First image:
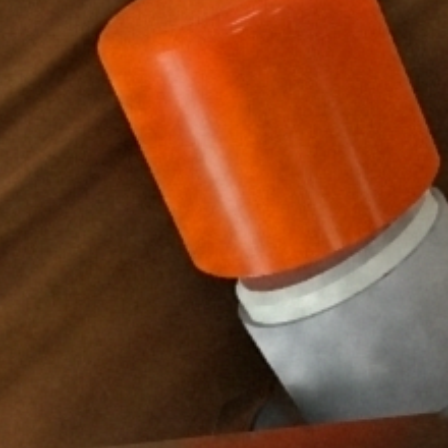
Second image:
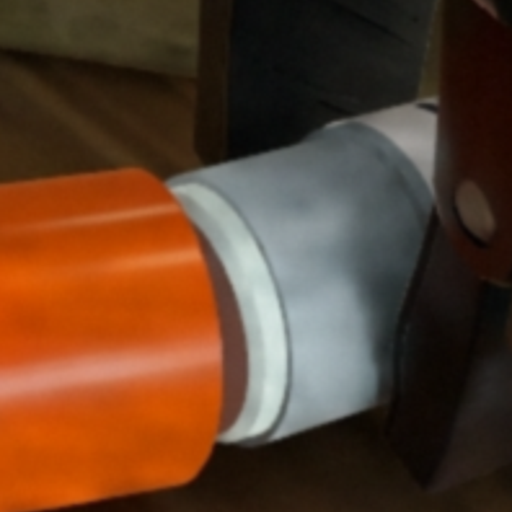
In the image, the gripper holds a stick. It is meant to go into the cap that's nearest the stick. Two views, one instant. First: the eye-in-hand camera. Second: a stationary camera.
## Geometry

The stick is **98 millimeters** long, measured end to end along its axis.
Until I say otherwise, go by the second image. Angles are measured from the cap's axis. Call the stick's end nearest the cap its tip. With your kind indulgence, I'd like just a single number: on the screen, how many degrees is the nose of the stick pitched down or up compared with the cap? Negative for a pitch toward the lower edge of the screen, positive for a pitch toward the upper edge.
-7°
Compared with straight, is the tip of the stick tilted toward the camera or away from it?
The tip is tilted 4° toward the camera.
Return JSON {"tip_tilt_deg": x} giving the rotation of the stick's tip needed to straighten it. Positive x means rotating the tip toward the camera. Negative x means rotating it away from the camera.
{"tip_tilt_deg": -4}
